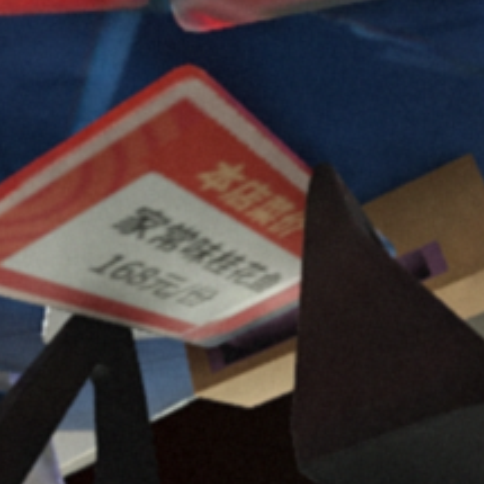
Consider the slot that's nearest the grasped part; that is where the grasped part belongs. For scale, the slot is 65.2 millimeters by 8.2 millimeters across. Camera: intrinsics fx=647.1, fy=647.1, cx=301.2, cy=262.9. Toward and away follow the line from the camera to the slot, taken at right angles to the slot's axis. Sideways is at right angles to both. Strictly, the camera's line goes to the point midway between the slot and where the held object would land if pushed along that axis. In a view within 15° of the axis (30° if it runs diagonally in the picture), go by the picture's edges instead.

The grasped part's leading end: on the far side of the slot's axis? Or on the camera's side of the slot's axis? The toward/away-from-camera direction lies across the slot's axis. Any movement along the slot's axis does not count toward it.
Far side
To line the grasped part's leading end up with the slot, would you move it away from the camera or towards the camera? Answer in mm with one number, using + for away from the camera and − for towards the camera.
-3.0
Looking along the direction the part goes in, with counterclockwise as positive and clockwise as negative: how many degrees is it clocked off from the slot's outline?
2°
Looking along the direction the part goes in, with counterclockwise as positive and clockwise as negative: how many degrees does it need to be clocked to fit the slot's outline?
-2°
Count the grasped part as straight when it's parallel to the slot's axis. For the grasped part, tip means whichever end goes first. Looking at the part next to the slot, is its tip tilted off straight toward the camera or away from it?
Its tip is tilted off away from the camera.
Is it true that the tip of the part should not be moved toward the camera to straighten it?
No
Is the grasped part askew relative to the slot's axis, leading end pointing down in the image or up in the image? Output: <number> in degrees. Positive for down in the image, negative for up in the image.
-2
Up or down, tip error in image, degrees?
Up 2°
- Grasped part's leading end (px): (299, 300)
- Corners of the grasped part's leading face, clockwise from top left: (210, 338), (393, 247), (397, 257), (213, 347)
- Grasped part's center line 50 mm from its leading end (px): (195, 251)
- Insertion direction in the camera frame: [0.43, 0.30, 0.85]
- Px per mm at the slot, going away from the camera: 3.2
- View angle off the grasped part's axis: 28°
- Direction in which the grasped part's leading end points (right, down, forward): [0.42, 0.25, 0.87]
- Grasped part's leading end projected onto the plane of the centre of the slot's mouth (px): (310, 306)
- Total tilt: 3°
